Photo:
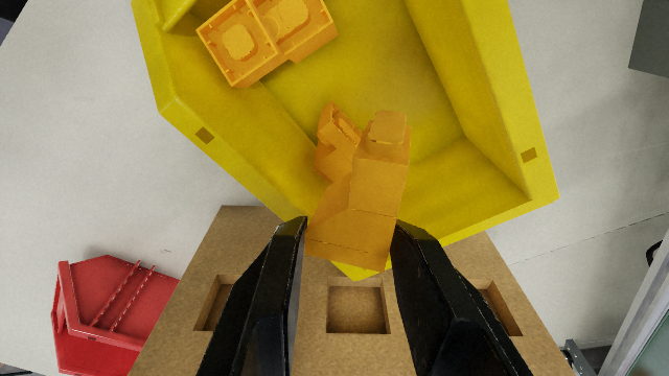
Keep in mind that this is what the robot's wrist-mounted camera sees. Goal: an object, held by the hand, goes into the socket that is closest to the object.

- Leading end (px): [351, 235]
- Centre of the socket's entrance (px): [356, 302]
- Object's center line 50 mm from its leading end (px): [363, 122]
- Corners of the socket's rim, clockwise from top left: [327, 276], [382, 277], [391, 334], [325, 333]
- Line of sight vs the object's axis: 44°
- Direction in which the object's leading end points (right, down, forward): [-0.03, 0.81, 0.59]
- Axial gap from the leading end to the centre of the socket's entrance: 69.2 mm
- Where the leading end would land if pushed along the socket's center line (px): [345, 317]
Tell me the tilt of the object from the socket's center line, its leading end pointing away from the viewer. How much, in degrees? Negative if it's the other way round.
-1
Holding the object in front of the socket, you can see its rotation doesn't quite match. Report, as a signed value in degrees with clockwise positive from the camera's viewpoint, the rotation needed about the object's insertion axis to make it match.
-14 degrees
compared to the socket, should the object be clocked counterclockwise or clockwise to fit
counterclockwise
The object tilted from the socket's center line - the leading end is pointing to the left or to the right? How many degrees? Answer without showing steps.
Left, 1°
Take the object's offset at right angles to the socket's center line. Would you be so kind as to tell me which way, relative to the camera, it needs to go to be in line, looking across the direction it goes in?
Away from the camera
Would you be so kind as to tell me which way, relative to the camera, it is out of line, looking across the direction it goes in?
Toward the camera
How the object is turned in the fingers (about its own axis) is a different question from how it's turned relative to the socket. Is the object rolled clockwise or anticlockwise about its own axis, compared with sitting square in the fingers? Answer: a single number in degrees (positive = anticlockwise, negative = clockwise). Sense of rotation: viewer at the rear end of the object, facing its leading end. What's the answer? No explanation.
-16
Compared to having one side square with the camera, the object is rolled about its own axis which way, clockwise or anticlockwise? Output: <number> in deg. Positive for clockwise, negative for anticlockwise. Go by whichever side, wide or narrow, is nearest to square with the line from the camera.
+8
